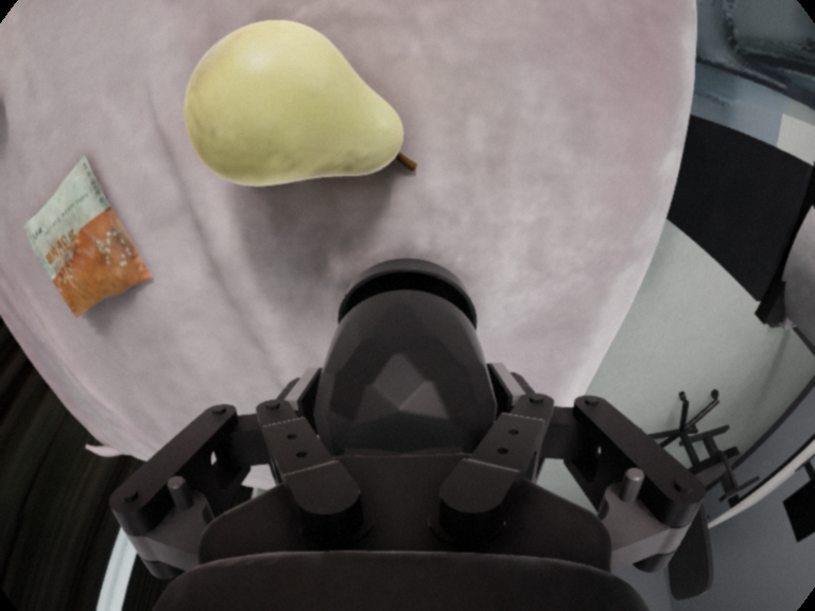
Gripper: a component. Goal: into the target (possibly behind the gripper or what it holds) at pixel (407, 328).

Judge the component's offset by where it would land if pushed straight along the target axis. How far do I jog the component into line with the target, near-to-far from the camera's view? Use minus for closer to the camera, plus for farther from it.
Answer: +9.0 mm

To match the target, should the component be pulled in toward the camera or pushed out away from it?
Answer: Pushed out

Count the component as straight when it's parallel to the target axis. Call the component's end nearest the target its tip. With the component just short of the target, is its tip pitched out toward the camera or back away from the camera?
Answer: Back away from the camera
